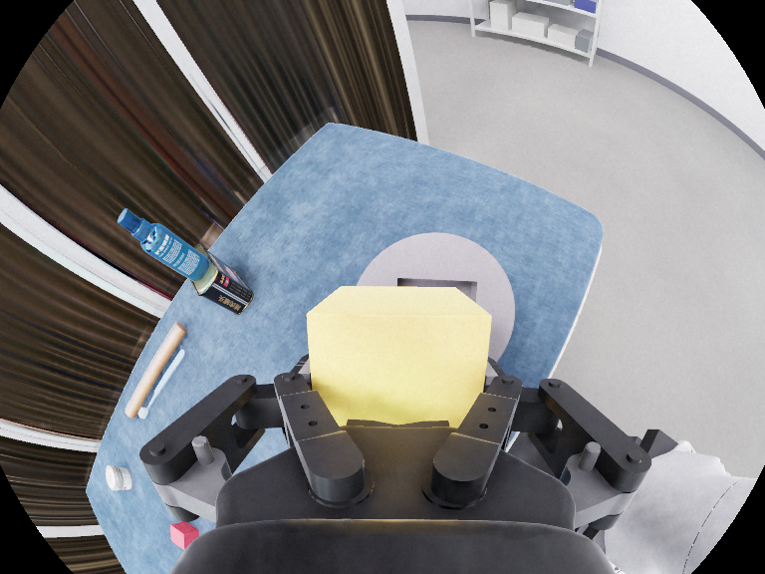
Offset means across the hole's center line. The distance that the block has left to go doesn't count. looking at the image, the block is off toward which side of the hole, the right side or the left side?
the left side
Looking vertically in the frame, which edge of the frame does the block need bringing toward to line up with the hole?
The bottom edge
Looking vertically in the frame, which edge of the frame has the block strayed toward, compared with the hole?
The top edge
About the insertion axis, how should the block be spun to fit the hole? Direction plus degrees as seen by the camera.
CW 2°
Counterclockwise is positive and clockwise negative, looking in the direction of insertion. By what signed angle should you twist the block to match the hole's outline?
-2°
